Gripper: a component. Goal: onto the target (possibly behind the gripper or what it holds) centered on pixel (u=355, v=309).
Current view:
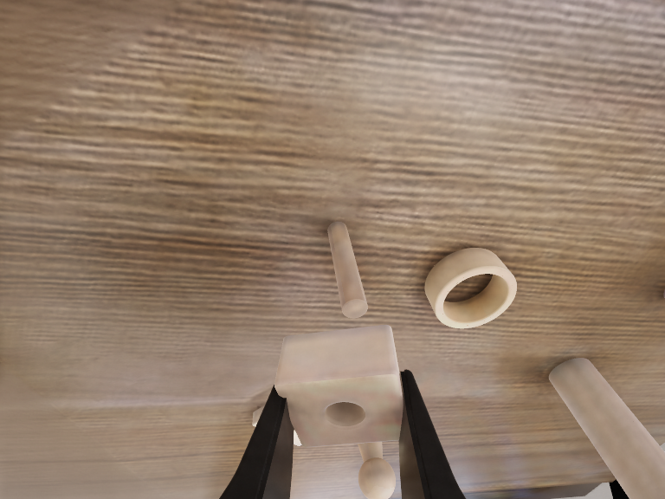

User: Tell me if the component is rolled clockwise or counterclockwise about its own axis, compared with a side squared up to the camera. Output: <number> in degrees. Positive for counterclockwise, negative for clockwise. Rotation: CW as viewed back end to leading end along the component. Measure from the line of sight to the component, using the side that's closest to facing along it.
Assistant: 10.9
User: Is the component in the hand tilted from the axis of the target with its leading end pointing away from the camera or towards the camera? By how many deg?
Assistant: 4.0 degrees away
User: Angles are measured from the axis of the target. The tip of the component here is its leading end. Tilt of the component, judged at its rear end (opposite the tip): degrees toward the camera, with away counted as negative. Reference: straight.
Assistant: 4.0°
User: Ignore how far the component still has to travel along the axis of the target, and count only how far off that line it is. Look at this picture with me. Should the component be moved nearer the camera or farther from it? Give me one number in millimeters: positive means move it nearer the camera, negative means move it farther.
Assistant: +3 mm
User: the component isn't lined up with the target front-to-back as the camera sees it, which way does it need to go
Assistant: forward, toward the camera
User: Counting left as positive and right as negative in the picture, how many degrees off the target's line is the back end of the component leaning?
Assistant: 7.8°
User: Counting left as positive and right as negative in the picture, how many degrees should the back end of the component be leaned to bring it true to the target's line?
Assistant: -7.8°
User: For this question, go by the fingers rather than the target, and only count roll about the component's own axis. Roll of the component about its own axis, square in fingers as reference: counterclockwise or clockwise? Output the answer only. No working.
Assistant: counterclockwise
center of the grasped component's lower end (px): (345, 364)
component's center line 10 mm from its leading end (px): (345, 394)
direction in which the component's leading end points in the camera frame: [0.04, -0.54, 0.84]
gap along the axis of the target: 18 mm
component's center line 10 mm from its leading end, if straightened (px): (350, 395)
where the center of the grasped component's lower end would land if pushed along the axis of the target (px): (337, 318)
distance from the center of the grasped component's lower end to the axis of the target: 7 mm
